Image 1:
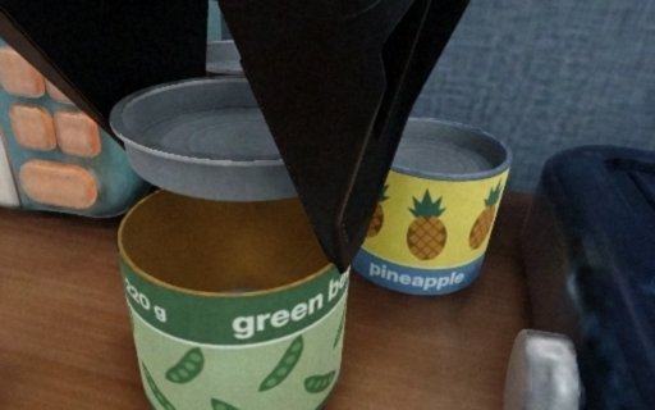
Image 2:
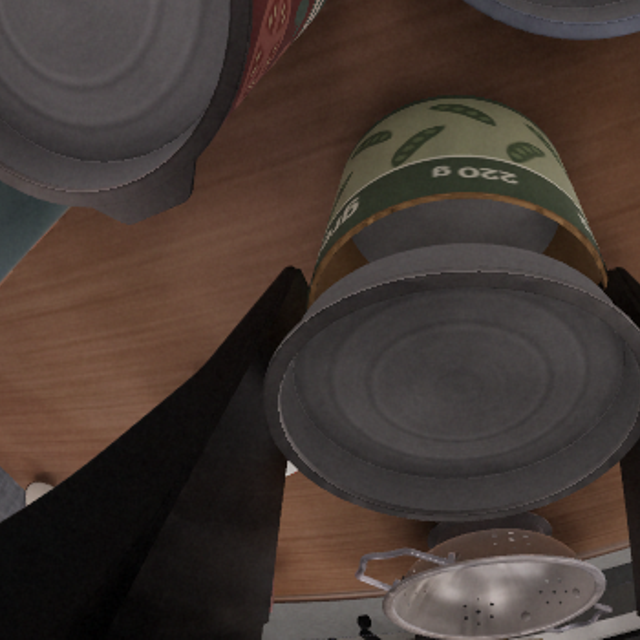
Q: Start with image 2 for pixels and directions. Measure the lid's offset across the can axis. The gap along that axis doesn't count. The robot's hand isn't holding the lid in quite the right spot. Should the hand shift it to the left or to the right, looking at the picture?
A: It should shift it to the right.

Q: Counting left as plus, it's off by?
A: 1 mm

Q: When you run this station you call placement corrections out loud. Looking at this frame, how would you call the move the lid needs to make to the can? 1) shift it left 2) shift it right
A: 2

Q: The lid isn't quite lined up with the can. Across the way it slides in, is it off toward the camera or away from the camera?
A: toward

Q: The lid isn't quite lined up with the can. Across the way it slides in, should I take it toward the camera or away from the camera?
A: away

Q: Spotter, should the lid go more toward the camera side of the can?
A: No
